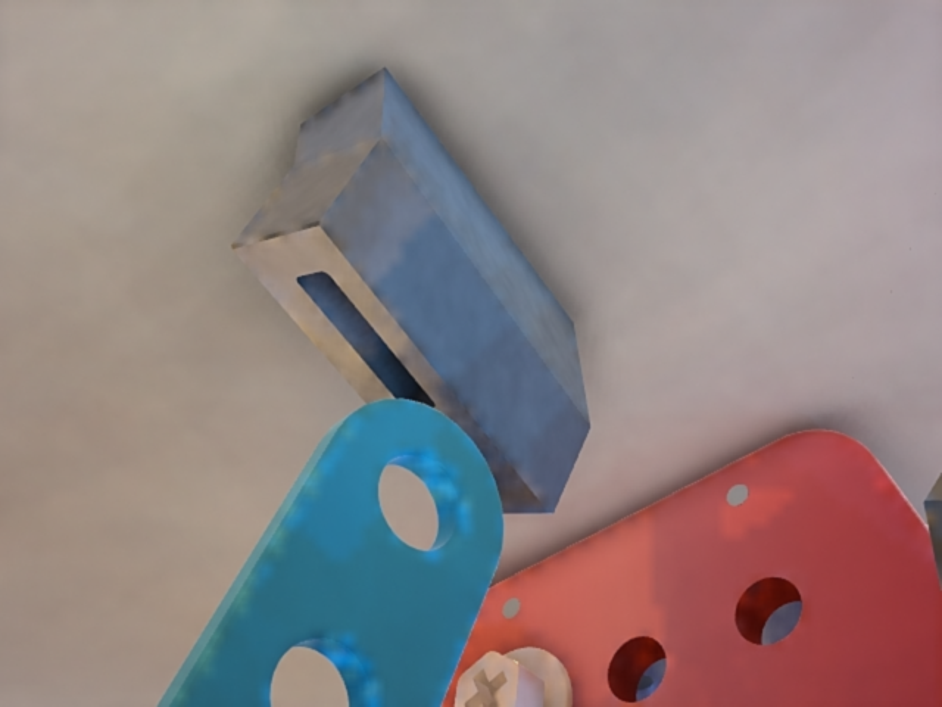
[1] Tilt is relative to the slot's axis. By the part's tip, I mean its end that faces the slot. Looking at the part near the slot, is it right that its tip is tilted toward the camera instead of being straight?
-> No
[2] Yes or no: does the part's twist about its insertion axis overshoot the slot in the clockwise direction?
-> No
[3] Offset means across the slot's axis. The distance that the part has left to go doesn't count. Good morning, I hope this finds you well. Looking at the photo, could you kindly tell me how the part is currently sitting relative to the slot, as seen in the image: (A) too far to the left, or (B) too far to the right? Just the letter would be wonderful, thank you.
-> B
